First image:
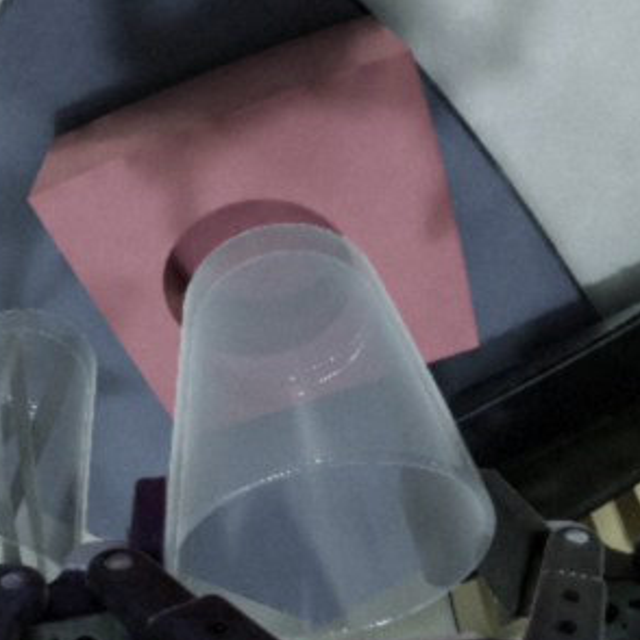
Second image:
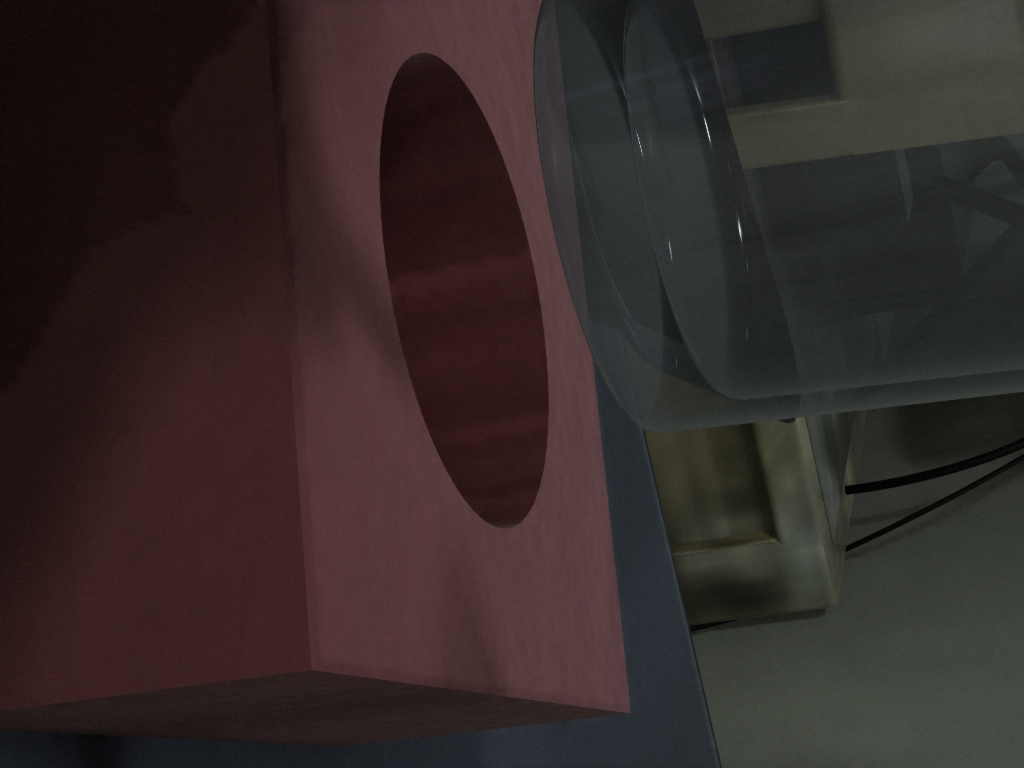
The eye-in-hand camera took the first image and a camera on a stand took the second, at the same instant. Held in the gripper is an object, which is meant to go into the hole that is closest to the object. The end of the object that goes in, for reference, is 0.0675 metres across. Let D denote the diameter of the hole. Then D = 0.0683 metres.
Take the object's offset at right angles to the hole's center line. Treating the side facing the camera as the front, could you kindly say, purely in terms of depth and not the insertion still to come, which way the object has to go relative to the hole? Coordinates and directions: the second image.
Toward the back

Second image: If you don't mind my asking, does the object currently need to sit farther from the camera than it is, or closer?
farther

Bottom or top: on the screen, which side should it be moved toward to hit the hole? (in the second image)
bottom
